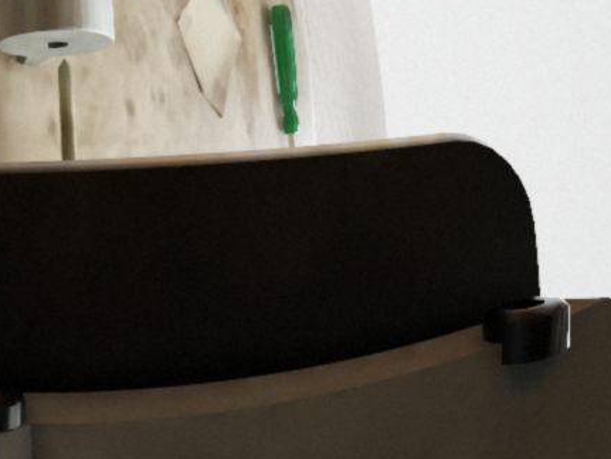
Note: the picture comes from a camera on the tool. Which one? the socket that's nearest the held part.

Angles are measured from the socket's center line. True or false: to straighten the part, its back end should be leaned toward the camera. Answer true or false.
false
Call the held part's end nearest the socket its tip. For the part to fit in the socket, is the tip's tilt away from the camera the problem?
Yes
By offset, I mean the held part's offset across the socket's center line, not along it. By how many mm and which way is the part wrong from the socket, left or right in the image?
2.3 mm right
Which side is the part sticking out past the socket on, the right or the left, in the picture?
right
